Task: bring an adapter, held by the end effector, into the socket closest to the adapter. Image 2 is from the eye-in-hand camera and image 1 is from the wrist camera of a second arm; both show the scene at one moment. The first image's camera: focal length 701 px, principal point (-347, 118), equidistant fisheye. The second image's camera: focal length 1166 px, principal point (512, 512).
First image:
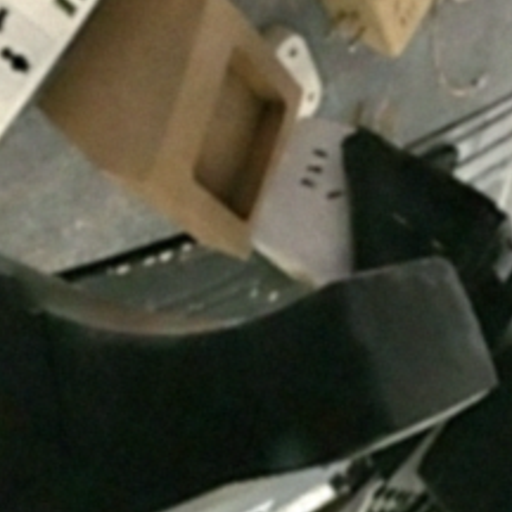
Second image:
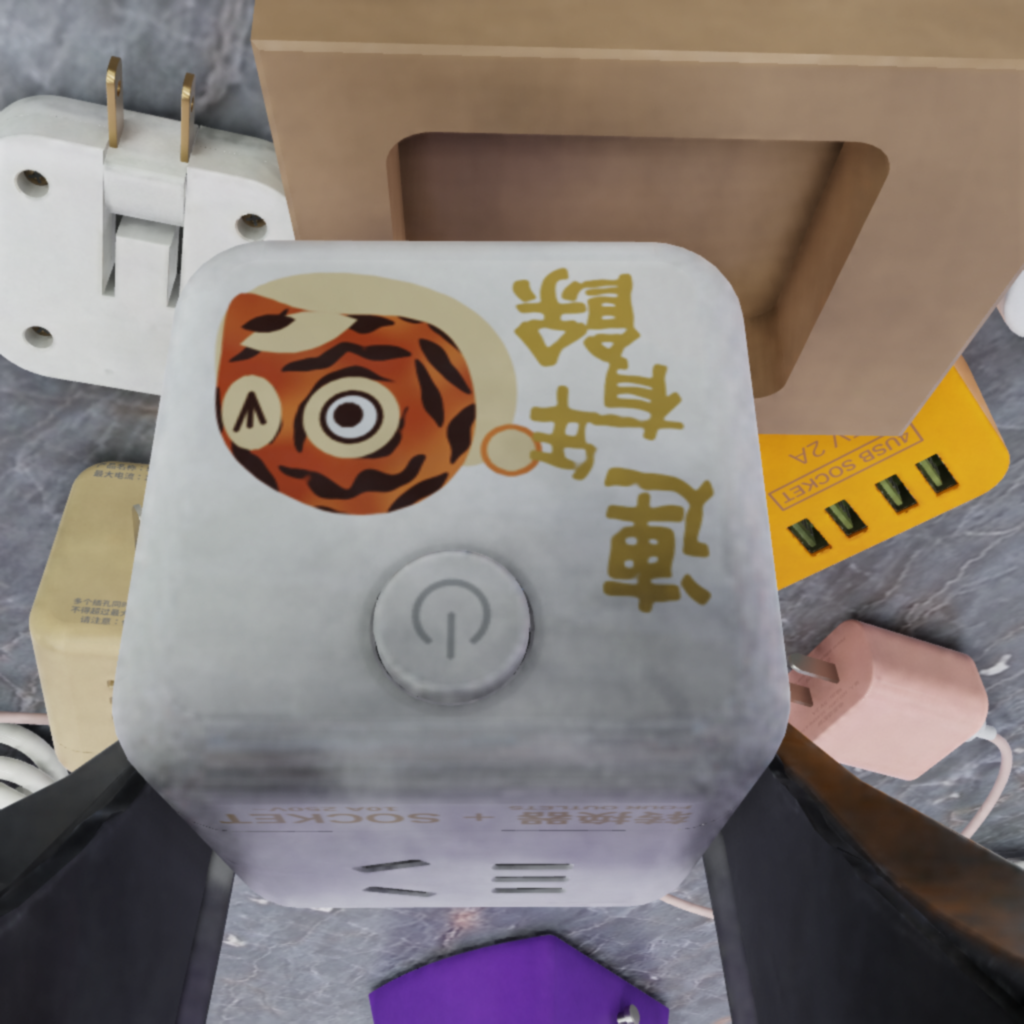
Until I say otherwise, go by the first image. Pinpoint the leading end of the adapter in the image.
(292, 196)
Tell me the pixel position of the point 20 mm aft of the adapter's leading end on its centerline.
(326, 209)
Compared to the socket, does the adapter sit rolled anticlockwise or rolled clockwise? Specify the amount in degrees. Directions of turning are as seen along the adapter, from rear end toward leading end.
1.1° anticlockwise
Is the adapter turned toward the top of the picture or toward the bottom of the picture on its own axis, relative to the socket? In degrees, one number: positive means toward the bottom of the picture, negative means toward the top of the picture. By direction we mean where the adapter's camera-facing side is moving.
1.1
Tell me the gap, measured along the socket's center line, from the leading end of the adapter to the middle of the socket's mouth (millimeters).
24.2
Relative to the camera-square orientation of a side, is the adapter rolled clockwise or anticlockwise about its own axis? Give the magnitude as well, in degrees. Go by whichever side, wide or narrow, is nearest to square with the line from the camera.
11.1° clockwise
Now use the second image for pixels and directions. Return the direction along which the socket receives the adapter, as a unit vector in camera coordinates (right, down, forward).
[0.00, -0.92, 0.40]
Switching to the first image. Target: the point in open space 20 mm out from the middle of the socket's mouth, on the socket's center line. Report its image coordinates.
(278, 144)
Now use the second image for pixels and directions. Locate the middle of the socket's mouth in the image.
(615, 288)
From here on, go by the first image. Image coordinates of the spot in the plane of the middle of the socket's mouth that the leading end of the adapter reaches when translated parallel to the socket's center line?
(251, 185)
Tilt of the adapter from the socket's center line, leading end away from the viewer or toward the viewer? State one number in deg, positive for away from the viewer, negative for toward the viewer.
1.5
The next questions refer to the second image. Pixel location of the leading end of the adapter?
(466, 382)
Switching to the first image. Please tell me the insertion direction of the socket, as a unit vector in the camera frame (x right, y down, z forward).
[-0.15, -0.13, 0.98]
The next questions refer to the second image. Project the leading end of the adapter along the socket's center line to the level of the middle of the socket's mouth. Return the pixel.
(469, 221)
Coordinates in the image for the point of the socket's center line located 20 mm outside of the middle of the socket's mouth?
(620, 412)
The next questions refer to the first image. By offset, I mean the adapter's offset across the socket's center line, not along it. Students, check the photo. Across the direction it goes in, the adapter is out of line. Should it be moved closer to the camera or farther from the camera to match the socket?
Closer
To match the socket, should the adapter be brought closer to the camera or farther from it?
Closer
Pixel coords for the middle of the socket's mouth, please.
(243, 137)
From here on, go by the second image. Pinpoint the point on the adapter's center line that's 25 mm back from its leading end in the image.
(463, 566)
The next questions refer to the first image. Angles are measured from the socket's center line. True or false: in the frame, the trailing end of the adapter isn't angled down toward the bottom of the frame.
False
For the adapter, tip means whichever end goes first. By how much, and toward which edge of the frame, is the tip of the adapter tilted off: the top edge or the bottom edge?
4.2° toward the top edge
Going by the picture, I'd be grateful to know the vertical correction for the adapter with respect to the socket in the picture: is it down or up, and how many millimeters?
Up, 19.8 mm
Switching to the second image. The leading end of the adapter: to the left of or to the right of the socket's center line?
left
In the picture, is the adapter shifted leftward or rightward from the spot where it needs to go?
It's shifted leftward.
